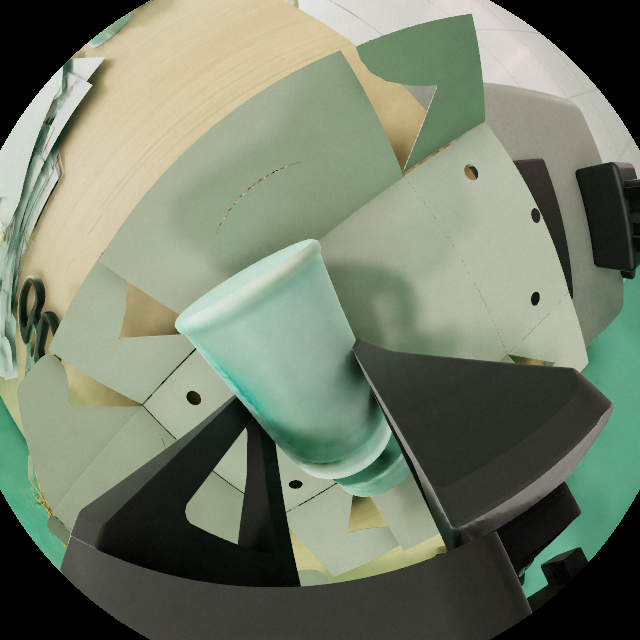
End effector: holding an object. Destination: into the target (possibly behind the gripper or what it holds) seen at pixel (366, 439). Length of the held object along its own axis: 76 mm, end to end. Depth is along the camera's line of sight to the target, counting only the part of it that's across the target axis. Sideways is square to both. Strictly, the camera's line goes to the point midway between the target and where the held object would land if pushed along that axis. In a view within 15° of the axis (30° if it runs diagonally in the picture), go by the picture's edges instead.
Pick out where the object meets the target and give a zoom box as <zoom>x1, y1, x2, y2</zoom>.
<zoom>130, 260, 500, 630</zoom>
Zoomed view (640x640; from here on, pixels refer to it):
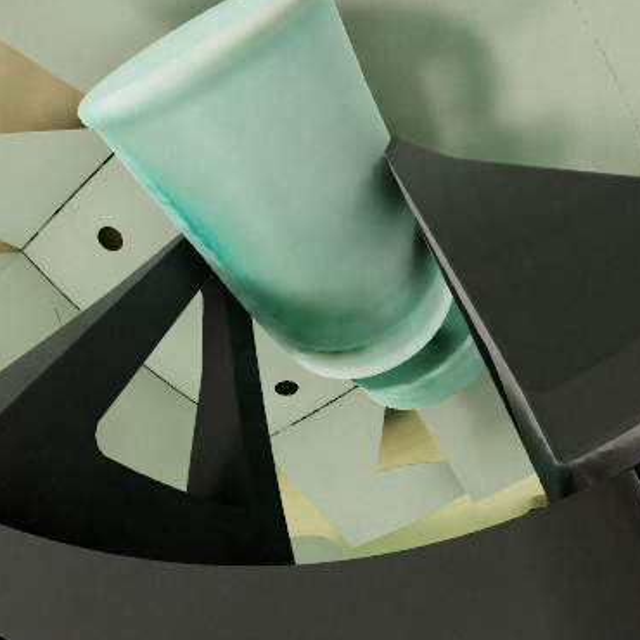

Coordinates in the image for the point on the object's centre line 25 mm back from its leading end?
[320, 233]

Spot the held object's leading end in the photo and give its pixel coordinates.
[363, 297]

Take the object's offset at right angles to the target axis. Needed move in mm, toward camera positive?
-2.4 mm

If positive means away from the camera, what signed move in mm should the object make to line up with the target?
+2.4 mm

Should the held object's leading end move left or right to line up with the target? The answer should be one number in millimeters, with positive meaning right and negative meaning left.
6.1

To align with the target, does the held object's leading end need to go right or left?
Right

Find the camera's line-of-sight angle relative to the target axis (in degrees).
51

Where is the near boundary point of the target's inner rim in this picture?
[456, 350]

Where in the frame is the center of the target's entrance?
[409, 310]

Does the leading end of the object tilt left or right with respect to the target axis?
Left

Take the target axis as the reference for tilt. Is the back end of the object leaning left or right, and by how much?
Right, 9°

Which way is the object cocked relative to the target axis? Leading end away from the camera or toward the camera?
Away

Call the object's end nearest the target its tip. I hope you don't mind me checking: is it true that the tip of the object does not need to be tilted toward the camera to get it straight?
No

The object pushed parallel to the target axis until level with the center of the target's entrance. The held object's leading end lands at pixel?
[397, 329]

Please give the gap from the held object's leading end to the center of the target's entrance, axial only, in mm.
15.5

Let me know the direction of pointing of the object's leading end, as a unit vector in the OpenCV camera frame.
[0.43, 0.82, 0.38]
